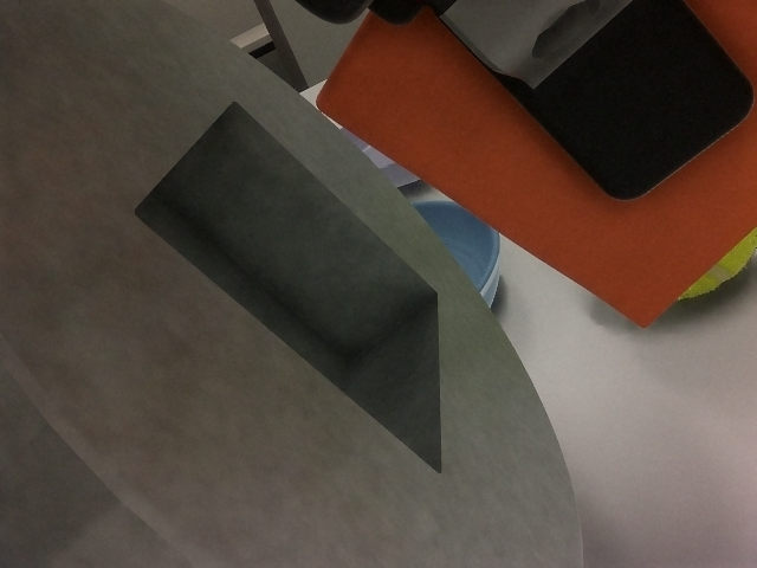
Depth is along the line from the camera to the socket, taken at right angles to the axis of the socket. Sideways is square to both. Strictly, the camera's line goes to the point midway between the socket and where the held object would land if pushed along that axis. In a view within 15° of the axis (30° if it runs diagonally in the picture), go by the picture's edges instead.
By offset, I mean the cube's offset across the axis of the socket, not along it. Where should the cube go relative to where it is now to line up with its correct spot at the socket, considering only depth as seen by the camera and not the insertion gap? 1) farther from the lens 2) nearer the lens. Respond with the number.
2

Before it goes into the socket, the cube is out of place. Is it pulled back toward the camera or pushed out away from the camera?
Pushed out

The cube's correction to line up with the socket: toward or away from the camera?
Toward

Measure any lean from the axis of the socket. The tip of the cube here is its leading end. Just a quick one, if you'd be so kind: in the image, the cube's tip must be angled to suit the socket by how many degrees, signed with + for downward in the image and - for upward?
-10°

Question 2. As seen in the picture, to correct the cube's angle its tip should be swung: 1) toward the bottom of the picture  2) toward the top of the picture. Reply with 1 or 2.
2

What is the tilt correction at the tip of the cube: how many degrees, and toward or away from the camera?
9° toward the camera

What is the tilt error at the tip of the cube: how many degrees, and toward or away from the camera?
9° away from the camera

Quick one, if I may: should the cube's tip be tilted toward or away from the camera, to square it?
Toward

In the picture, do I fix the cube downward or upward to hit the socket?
Fix it upward in the picture.

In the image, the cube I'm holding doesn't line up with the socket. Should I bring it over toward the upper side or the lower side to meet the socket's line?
upper
